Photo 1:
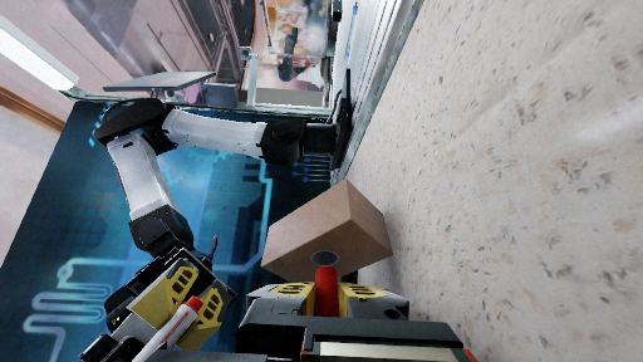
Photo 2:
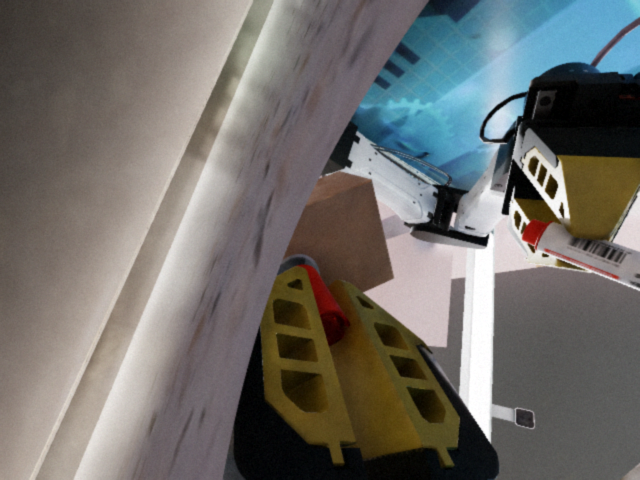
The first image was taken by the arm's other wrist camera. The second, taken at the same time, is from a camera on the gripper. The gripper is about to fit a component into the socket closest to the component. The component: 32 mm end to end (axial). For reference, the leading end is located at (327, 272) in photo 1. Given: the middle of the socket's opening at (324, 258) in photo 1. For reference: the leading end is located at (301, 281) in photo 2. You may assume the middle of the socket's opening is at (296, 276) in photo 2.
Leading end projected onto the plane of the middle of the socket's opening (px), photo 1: (326, 259)
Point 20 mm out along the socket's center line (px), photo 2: (309, 296)
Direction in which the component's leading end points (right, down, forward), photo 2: [-0.30, -0.38, 0.88]
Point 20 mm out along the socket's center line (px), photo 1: (324, 285)
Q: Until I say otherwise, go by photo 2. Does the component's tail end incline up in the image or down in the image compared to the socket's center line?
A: Down
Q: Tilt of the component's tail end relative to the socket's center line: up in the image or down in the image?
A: Down
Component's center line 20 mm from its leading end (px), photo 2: (314, 308)
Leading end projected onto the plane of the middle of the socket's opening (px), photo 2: (295, 271)
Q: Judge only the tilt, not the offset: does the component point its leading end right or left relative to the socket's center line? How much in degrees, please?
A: 0.7° right
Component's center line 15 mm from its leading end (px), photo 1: (326, 293)
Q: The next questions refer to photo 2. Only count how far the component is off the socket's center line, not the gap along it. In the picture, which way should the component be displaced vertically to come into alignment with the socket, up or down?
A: Down
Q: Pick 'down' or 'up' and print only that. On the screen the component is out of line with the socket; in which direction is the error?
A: up
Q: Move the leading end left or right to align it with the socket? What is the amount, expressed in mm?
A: 0.8 mm right
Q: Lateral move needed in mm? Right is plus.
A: 0.8 mm
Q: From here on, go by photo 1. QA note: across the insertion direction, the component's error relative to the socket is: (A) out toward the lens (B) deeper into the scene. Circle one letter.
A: B
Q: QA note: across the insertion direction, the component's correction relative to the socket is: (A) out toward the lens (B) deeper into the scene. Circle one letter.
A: A
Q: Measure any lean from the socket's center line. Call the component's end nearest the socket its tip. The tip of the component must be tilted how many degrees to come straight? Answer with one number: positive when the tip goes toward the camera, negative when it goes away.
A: +5.3°
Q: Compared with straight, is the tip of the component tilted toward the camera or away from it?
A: The tip is tilted 5.3° away from the camera.
